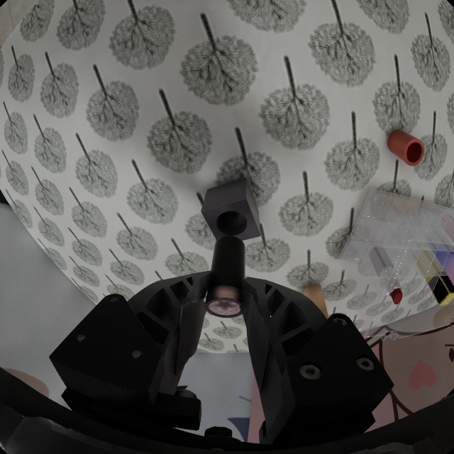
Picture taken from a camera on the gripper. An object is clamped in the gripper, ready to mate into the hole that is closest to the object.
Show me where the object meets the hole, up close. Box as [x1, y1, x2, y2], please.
[170, 180, 330, 340]
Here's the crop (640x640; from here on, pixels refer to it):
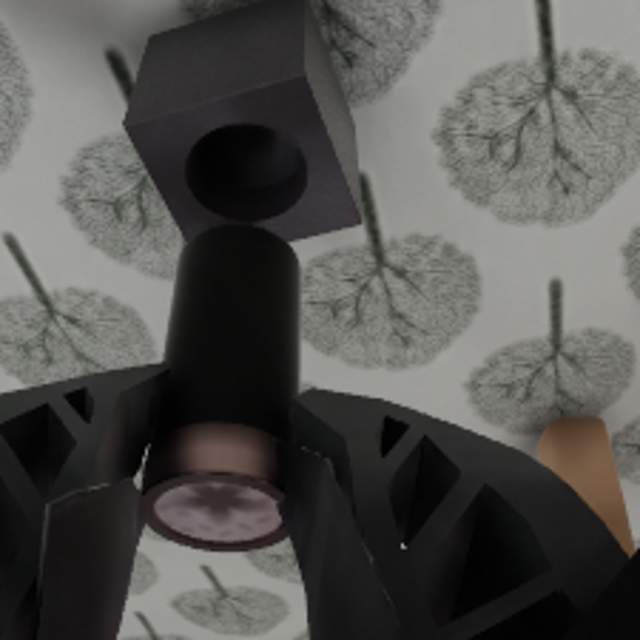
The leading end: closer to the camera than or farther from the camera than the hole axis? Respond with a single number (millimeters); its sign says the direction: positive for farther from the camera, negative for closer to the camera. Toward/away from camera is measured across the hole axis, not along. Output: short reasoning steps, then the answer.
Leading end at (238, 270), hole at (246, 174)
Gap along the axis ≈ 19.9 mm
Pushed straight in, it lands at (245, 194)
Its miss has a component of 19.9 px farther from the camera
Scale that way ≈ 4.36 px/mm
Offset = 19.9 / 4.36 = 4.6 mm
Answer: 4.6
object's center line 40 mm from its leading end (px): (222, 478)
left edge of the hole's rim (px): (184, 169)
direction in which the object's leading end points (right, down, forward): [0.06, -0.63, 0.78]
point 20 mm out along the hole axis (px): (239, 250)
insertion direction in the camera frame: [0.07, -0.62, 0.78]
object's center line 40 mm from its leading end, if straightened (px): (219, 477)
